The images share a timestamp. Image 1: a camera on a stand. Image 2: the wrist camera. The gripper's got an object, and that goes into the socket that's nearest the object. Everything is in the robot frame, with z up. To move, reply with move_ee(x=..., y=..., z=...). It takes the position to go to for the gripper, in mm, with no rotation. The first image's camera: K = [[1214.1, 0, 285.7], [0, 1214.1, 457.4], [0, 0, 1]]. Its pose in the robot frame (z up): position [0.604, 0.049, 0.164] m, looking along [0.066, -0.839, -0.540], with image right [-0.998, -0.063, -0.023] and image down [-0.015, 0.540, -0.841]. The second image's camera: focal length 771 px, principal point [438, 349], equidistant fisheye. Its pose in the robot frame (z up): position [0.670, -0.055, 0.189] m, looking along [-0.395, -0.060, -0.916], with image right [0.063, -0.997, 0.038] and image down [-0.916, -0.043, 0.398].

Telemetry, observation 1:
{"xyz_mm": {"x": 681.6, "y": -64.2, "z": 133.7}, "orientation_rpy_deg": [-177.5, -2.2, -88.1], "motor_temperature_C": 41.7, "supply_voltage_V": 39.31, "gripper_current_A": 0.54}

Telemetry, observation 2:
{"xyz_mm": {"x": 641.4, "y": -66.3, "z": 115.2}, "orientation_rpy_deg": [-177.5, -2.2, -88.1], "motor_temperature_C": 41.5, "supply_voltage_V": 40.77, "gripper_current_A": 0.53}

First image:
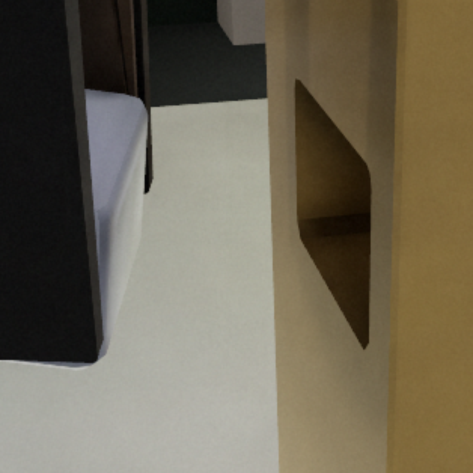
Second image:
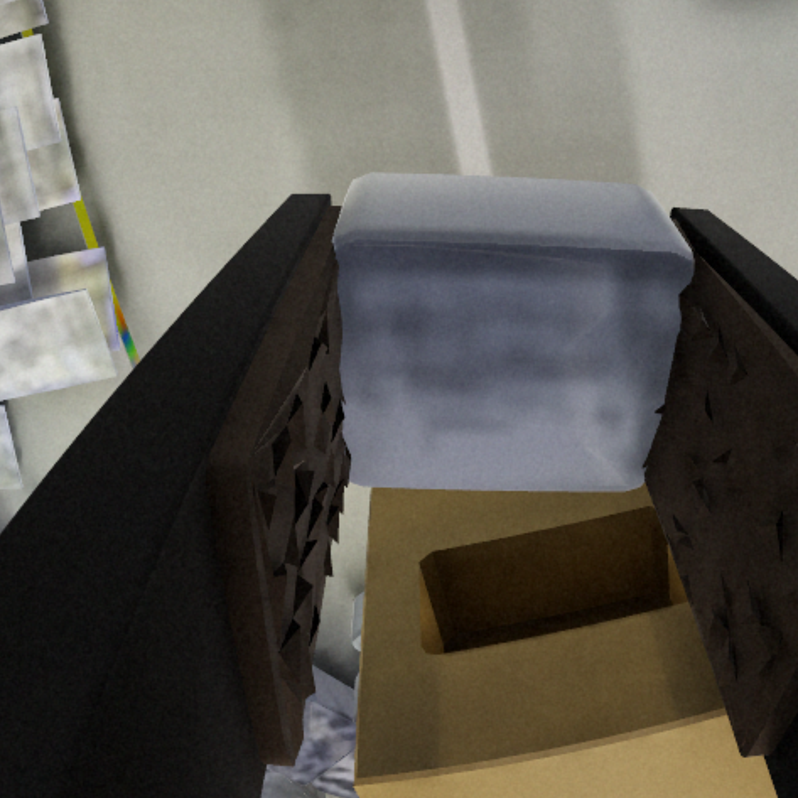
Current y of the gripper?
-66.3 mm
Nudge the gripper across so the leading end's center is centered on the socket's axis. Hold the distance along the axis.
move_ee(x=642.5, y=-70.3, z=113.7)
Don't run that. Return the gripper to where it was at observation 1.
move_ee(x=681.6, y=-64.2, z=133.7)
